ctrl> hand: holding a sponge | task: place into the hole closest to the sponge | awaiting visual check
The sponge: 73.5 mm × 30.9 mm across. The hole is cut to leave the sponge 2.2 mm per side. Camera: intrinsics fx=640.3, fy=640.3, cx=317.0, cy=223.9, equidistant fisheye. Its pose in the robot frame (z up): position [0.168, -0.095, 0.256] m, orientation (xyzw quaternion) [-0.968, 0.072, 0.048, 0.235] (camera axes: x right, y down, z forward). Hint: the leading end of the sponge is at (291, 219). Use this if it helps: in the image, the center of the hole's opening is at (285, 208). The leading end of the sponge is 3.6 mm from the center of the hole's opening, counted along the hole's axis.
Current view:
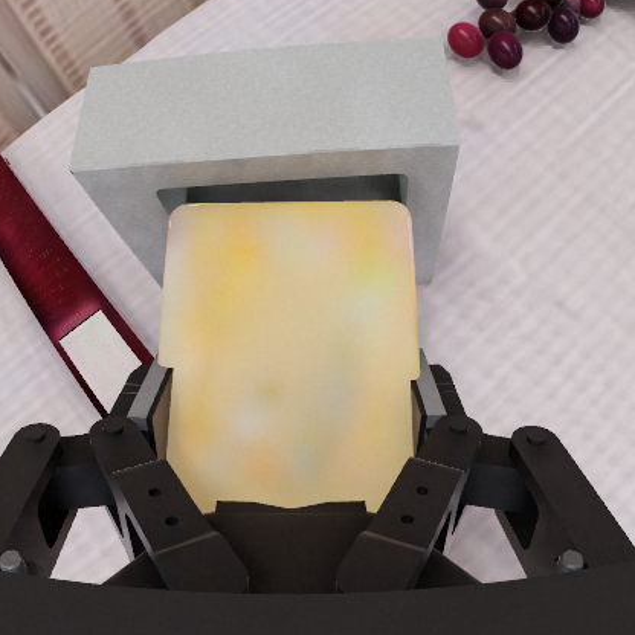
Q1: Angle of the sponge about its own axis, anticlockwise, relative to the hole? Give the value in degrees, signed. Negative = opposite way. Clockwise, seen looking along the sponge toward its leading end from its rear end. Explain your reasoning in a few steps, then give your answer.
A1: Across its leading end, its midline runs from (179, 221) to (405, 218)
Matched to the hole, that would run from (181, 223) to (405, 215)
So it's rolled about 3° clockwise
=> -3
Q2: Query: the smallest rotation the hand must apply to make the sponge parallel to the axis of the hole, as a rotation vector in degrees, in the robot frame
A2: [-4, 0, 2]
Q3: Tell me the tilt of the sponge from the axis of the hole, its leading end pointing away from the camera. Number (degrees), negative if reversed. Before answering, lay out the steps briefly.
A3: If it were straight, the sponge would be seen about 63° from end-on
It's seen about 66° from end-on
Its rear end leans 66 - 63 = 3° further from the camera, so its leading end points nearer to the camera
=> -3
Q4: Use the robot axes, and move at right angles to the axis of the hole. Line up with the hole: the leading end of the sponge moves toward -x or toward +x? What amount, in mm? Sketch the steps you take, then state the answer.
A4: Move to the right ≈ -1.9 mm, along [0.98, -0.09, -0.17]
Move further from the camera ≈ -0.6 mm, along [-0.16, 0.02, -0.99]
x: -1.9 × 0.98 + -0.6 × -0.16 = -1.8 mm
=> -x, 1.8 mm
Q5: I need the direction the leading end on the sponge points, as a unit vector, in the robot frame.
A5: [0.12, 0.99, 0.07]
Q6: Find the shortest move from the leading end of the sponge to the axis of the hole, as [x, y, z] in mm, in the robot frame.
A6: [-1.8, 0.2, 0.9]
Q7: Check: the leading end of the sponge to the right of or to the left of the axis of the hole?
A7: right
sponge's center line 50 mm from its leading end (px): (289, 375)
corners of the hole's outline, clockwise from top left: (153, 189), (409, 172), (404, 226), (182, 239)
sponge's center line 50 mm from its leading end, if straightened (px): (292, 372)
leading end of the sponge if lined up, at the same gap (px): (285, 218)
